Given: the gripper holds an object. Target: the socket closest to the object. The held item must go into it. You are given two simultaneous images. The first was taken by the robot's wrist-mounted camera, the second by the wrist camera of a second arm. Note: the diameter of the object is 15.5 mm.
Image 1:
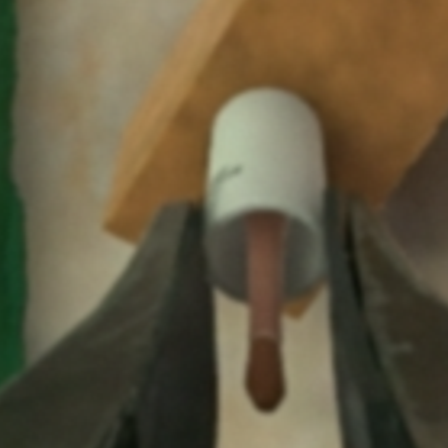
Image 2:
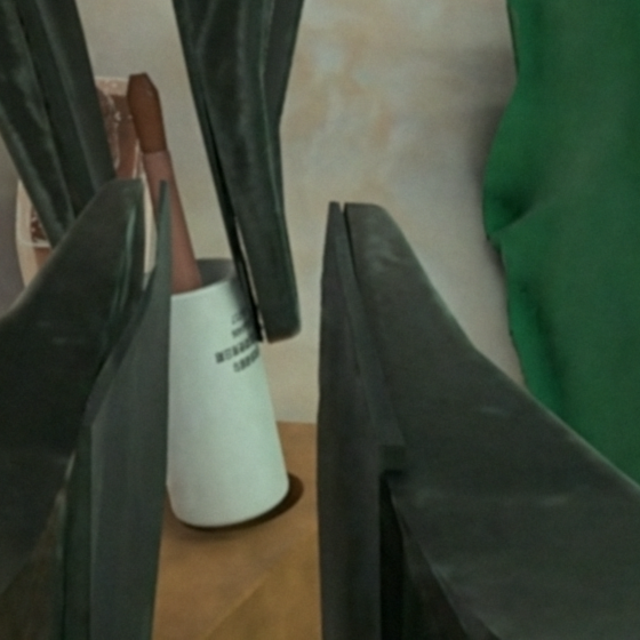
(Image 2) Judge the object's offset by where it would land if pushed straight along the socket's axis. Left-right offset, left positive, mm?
1.1 mm

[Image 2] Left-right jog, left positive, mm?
-1.1 mm

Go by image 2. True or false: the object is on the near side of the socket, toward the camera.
True

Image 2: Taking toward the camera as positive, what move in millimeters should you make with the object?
-4.4 mm

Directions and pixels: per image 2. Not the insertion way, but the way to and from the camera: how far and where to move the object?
4.4 mm farther from the camera
